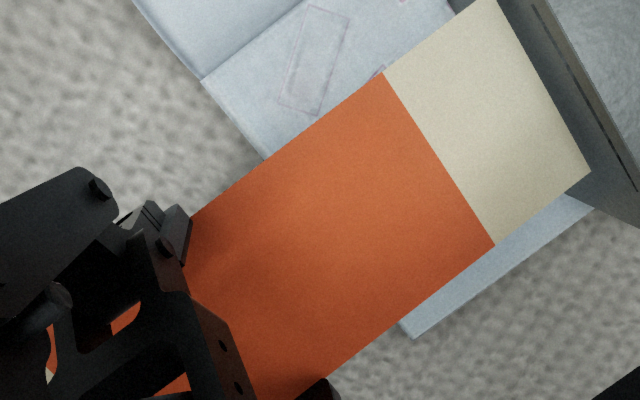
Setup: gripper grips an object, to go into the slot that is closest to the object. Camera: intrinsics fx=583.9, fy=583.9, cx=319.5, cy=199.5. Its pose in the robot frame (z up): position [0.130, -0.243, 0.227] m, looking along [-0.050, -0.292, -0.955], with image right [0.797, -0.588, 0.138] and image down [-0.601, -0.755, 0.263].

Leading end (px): (543,85)
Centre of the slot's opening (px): (588,103)
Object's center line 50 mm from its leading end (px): (415,184)
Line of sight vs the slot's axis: 68.1°
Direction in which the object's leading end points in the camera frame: [0.79, -0.61, 0.02]
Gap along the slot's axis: 5 mm
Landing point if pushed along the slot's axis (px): (556,76)
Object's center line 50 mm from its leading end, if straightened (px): (412,183)
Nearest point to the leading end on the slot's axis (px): (575,113)
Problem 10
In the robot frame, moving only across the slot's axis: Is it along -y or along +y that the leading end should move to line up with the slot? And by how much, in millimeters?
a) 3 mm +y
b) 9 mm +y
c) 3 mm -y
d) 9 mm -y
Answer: d
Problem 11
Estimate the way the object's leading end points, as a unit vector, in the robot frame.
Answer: [1.00, -0.02, -0.07]
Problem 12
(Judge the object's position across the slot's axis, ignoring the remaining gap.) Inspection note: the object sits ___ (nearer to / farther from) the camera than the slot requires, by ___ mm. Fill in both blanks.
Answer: Farther from, 6 mm
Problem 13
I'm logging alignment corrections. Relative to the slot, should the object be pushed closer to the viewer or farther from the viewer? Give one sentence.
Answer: It should be pushed closer to the viewer.
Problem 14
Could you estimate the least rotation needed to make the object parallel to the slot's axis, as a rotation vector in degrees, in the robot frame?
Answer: [0, -4, 1]
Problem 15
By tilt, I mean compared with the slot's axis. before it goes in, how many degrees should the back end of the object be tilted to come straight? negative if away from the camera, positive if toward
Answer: -4.1°
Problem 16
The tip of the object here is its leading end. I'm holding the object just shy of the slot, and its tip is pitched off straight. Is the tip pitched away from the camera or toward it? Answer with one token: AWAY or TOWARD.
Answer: AWAY
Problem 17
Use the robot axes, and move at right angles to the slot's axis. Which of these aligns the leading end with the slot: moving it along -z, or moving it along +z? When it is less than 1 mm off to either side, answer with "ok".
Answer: +z
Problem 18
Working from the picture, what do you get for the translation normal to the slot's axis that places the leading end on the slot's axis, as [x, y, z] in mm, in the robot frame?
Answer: [0.0, -9.2, 10.1]
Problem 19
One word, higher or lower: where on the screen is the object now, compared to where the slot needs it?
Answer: higher
